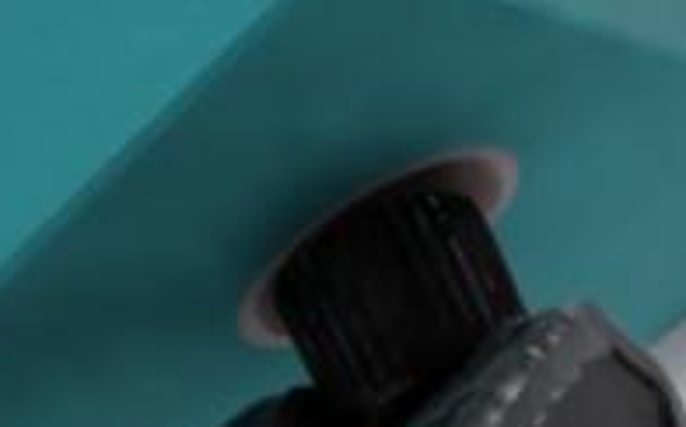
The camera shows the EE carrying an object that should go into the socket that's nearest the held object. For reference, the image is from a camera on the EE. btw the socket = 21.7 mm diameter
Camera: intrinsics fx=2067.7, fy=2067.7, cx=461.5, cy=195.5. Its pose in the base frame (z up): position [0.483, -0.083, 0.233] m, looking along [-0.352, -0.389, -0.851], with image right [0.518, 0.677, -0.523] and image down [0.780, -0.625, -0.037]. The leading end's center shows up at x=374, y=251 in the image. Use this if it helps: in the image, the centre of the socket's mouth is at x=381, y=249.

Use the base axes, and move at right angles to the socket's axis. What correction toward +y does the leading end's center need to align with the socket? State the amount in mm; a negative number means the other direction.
-3.9

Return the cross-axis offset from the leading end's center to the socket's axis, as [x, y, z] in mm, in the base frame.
[0.0, -3.9, -8.5]

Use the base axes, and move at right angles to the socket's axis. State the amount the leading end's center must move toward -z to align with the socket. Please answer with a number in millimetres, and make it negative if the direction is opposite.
8.5

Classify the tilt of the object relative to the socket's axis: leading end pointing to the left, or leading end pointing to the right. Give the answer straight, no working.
right

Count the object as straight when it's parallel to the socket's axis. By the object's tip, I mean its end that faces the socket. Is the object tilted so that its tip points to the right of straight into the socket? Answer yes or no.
yes

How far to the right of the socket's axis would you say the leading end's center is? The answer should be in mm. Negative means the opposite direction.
-0.5

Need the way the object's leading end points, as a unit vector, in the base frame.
[-0.99, 0.09, -0.06]

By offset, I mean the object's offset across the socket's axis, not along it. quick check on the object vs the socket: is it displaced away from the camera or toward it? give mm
toward the camera, 9.4 mm
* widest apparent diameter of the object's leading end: 225 px
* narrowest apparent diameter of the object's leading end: 82 px
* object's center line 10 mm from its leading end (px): x=433, y=373
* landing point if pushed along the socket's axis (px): x=350, y=214
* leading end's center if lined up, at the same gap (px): x=403, y=284
